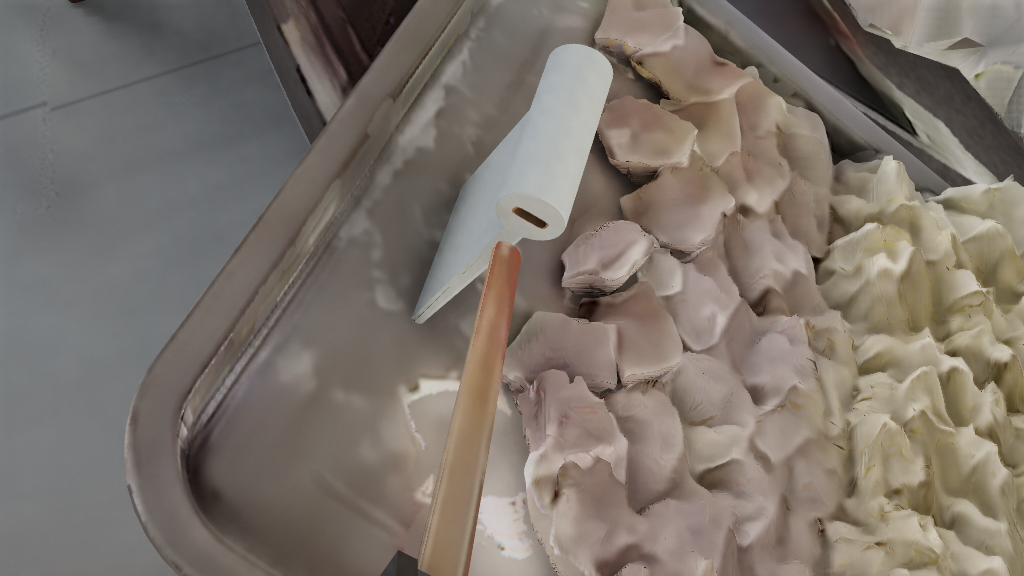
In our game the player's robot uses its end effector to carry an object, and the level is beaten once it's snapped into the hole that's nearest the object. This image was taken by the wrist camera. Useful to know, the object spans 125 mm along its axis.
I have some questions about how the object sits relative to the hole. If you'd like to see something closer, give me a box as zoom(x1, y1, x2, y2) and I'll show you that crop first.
zoom(450, 190, 660, 400)
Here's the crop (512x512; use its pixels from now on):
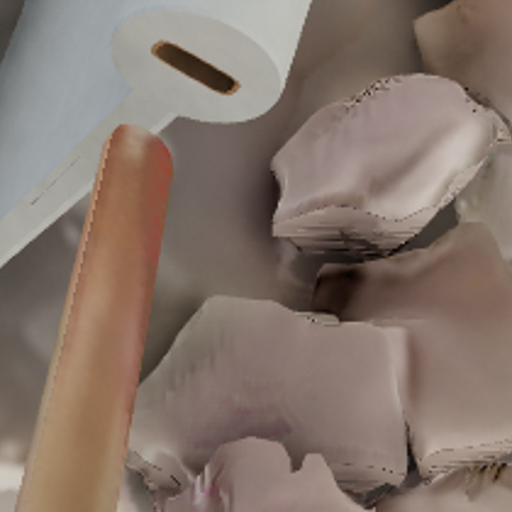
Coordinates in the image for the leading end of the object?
[142, 138]
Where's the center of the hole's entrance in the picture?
[195, 68]
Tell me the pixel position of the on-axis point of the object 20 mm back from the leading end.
[115, 273]
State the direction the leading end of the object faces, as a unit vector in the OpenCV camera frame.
[0.12, -0.61, 0.78]
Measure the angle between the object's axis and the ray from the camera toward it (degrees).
37
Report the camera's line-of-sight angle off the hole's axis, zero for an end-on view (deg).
55
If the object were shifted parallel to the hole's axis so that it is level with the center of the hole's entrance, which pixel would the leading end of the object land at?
[163, 76]
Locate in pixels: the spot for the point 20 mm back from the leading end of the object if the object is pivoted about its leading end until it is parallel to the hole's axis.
[81, 316]
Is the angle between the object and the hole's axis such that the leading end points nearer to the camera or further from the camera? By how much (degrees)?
20° further
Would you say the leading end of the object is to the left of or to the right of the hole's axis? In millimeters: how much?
2.5 mm left
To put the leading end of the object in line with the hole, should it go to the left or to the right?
Right
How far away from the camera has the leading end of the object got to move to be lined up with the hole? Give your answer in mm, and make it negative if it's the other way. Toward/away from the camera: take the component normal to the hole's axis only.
-2.9
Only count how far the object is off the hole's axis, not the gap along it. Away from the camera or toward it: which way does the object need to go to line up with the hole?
toward
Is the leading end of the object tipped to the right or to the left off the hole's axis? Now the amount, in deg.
5° left
